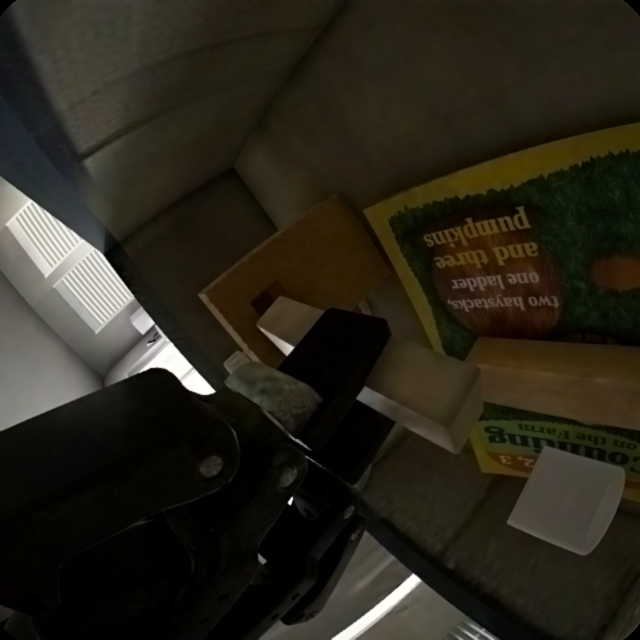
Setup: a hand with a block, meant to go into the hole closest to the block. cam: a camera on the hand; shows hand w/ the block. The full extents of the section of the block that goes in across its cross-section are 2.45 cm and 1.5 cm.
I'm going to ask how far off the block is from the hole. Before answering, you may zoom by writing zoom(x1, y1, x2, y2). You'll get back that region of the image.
zoom(140, 140, 510, 510)
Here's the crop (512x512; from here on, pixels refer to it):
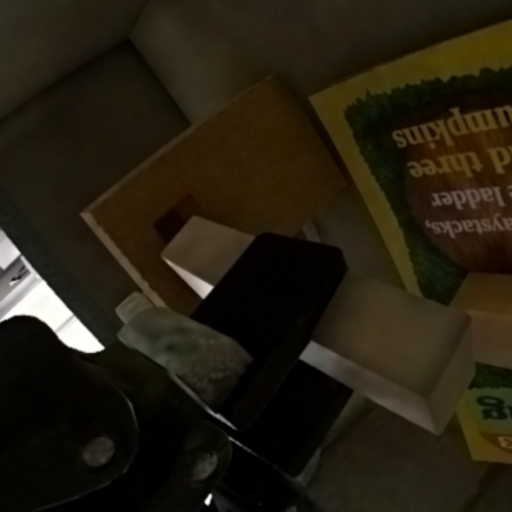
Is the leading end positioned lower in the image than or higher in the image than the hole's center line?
lower
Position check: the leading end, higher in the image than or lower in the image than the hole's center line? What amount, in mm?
lower, 6 mm
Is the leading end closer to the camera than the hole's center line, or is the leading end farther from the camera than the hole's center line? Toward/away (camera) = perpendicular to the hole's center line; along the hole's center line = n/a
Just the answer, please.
closer
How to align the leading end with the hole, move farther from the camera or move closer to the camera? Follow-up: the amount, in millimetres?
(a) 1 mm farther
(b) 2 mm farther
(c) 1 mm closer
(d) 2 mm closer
a
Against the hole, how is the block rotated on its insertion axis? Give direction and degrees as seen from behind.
Anticlockwise 8°
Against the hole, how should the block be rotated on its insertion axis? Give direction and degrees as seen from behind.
Clockwise 8°
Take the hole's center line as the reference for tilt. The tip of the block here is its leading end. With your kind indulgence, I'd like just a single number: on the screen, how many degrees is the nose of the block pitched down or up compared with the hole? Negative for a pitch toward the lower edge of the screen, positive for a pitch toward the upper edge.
+8°
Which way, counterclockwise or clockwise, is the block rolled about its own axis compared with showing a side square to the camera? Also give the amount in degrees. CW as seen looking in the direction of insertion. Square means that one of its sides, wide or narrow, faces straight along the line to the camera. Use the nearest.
clockwise, 17°
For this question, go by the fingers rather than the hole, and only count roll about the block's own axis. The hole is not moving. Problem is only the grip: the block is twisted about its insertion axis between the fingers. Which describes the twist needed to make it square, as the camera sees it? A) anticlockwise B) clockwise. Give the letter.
B
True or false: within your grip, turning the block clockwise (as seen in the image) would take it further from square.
False
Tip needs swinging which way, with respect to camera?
Away from the camera.
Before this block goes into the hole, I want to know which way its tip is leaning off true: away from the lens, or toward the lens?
Toward the lens
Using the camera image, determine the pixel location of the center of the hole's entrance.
(195, 240)
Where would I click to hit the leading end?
(200, 260)
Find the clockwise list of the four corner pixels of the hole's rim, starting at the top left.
(151, 224), (190, 192), (236, 254), (200, 287)
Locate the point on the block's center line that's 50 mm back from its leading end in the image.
(339, 328)
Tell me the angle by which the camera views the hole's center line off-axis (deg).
20°
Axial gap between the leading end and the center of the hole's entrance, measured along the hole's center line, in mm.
11 mm
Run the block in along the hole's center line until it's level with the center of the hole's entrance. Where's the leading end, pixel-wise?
(187, 257)
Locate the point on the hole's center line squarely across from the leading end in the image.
(208, 242)
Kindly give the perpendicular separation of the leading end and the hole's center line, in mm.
6 mm
